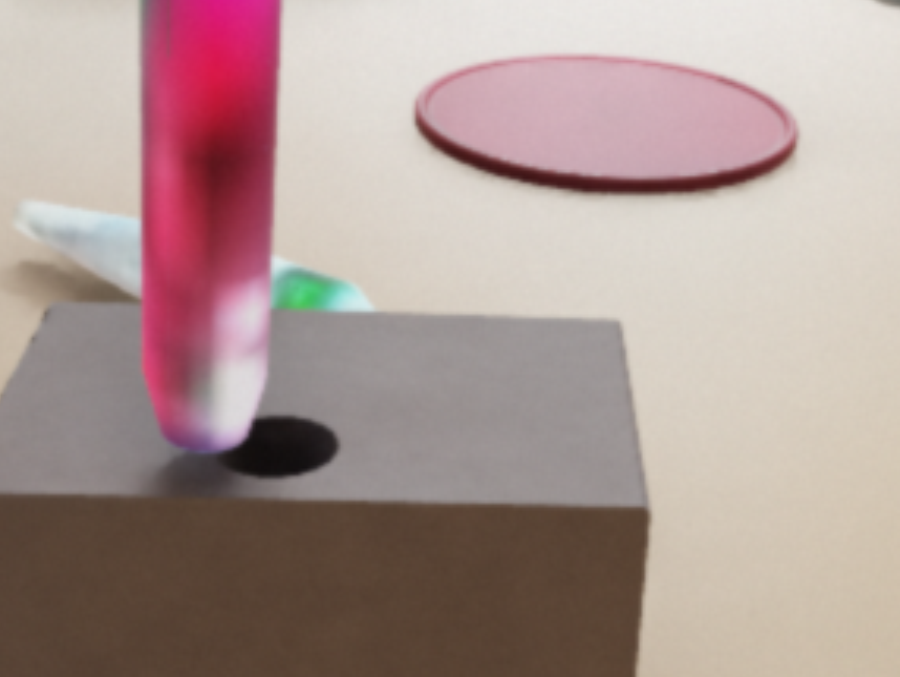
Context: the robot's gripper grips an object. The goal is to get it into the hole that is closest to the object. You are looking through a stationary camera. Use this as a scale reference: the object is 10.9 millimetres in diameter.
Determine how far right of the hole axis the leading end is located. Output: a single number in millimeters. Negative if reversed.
-6.5
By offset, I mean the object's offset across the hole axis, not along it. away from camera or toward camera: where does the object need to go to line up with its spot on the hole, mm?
away from camera, 0.9 mm
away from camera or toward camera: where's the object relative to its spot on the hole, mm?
toward camera, 0.9 mm
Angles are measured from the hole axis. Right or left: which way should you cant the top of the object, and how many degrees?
Left, 5 degrees
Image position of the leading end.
(204, 429)
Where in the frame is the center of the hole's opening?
(276, 445)
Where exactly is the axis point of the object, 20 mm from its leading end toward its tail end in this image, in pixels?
(207, 230)
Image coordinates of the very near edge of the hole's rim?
(279, 477)
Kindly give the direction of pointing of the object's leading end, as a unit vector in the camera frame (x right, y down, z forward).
[-0.15, 0.82, 0.55]
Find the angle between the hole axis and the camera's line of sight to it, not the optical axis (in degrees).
60
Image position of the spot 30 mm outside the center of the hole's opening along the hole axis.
(259, 139)
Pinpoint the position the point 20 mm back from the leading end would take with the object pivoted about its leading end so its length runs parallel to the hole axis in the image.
(187, 226)
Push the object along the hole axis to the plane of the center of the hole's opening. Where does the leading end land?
(206, 454)
